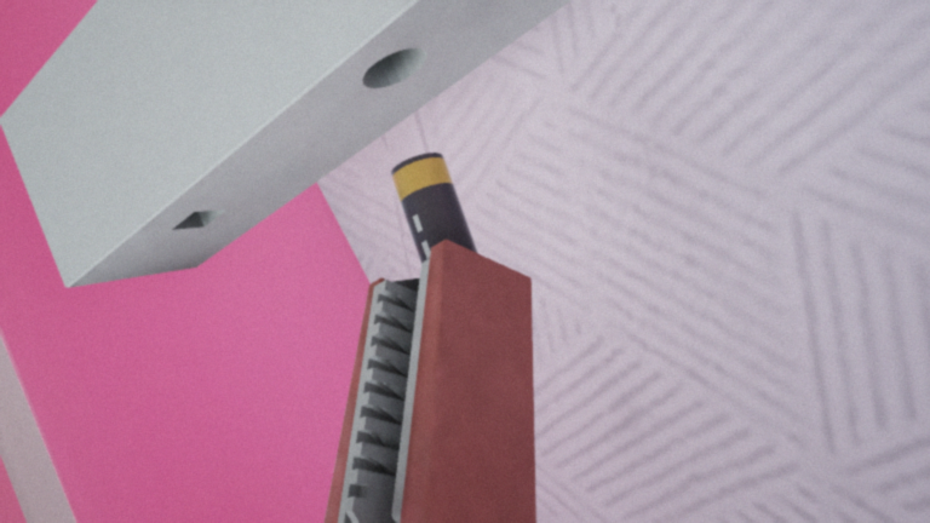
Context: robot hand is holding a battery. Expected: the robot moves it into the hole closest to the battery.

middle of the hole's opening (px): (395, 68)
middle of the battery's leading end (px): (416, 163)
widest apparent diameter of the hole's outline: 70 px
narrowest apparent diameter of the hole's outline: 28 px
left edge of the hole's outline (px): (363, 84)
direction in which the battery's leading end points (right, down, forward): [-0.33, -0.93, 0.16]
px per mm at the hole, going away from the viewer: 2.1
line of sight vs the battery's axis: 71.2 degrees
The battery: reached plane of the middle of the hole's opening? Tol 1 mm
no
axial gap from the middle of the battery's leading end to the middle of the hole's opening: 20 mm
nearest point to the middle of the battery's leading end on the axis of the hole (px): (437, 159)
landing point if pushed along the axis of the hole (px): (373, 71)
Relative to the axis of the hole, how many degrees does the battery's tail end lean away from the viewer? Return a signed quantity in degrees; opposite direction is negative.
-3.8
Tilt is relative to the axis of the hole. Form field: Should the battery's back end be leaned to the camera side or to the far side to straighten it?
The back end should be leaned 3.8° to the far side.
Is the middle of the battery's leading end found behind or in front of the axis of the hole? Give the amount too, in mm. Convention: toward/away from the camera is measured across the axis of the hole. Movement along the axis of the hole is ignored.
3 mm in front
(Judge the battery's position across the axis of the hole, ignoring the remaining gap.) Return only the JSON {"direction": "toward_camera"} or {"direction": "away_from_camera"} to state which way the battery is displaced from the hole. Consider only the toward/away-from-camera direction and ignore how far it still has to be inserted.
{"direction": "toward_camera"}
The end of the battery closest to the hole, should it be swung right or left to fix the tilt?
It should be swung left.
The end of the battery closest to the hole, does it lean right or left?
It leans right.
